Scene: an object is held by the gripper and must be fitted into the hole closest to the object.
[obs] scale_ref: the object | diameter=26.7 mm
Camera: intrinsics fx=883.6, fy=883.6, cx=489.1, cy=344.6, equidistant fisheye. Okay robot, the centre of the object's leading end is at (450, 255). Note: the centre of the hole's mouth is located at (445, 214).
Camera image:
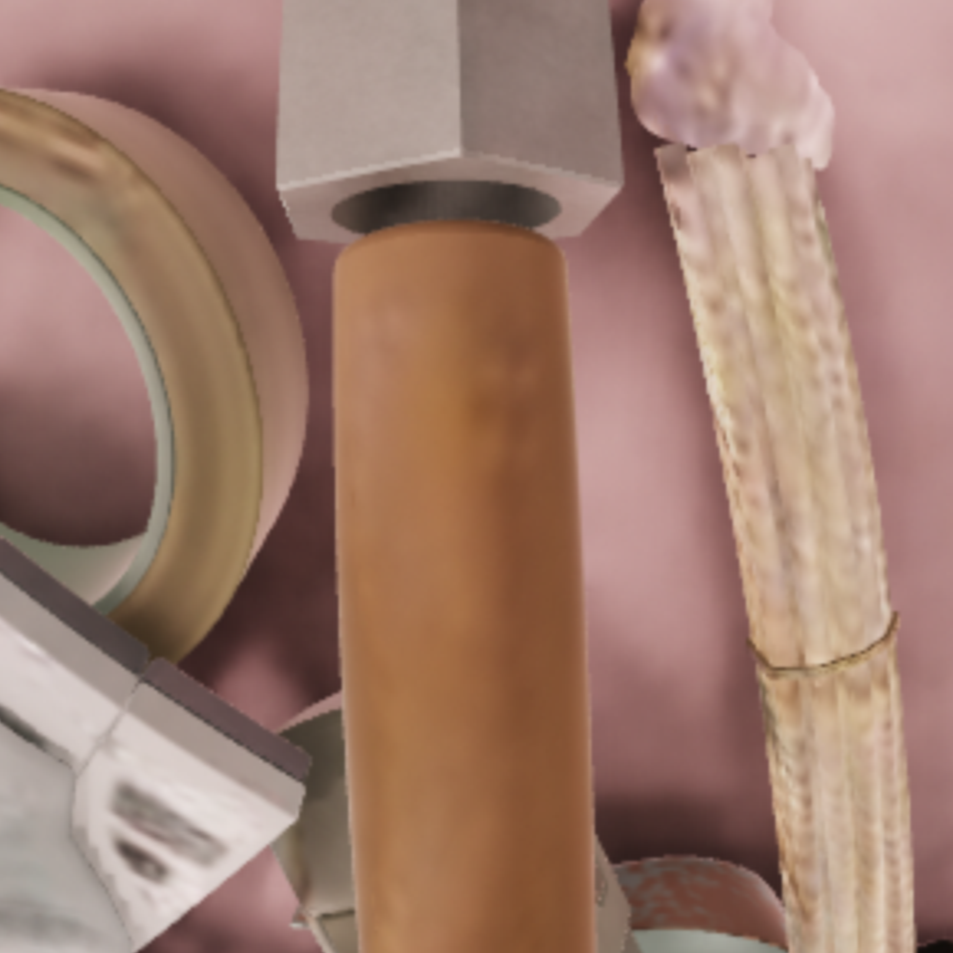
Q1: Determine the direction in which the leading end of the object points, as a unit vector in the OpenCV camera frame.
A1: [-0.04, -0.97, 0.22]

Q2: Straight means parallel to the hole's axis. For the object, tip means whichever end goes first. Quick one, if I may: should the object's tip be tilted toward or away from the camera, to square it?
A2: Toward

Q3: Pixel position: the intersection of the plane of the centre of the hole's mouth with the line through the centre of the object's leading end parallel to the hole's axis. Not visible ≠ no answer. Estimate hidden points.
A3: (448, 209)

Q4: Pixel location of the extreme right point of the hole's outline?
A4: (560, 211)

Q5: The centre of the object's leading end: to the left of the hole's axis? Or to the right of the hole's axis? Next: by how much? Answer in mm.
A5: 0 mm

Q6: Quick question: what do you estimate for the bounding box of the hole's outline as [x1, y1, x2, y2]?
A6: [330, 179, 560, 241]

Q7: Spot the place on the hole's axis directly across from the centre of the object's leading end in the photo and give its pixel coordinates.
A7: (447, 259)

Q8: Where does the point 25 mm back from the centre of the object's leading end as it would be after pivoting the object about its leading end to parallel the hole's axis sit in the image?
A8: (456, 473)

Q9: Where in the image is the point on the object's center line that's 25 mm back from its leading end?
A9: (457, 473)
